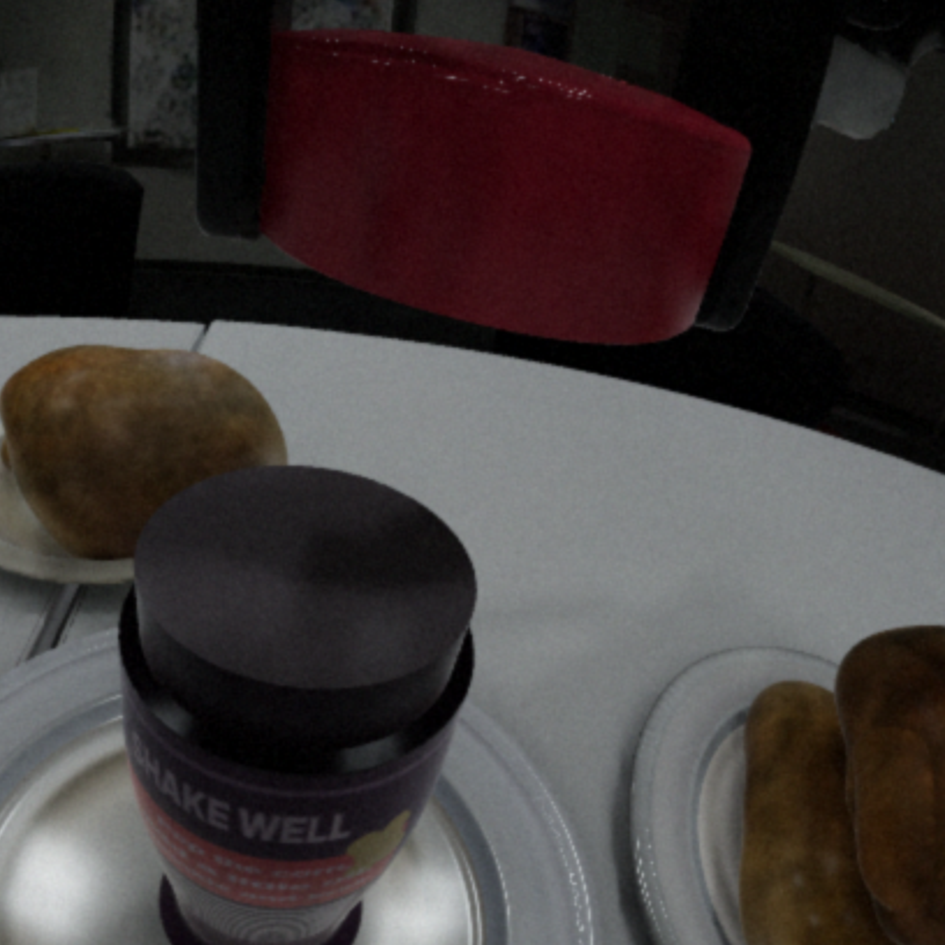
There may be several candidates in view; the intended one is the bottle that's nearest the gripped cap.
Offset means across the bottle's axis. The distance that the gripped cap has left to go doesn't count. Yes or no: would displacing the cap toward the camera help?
Yes
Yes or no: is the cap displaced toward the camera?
No
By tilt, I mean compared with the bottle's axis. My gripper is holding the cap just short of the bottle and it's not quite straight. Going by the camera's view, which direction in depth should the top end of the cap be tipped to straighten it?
Away from the camera
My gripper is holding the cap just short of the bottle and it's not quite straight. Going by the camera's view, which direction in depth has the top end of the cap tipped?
Toward the camera
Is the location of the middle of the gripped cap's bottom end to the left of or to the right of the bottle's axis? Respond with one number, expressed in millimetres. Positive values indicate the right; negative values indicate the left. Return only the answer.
+13.6
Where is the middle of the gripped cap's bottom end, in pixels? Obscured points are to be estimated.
(480, 236)
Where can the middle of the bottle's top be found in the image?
(307, 555)
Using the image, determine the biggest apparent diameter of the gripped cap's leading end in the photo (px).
451
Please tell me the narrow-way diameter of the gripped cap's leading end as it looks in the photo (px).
135
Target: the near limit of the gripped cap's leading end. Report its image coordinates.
(490, 328)
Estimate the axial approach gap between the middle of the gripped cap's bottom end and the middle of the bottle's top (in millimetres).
38.3
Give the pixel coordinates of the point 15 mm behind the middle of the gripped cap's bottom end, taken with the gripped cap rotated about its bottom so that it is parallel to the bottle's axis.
(501, 107)
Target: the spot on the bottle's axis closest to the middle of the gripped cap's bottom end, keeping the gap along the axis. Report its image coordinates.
(345, 236)
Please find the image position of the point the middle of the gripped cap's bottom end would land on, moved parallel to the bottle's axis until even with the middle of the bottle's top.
(422, 515)
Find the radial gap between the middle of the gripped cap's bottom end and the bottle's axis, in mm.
18.9
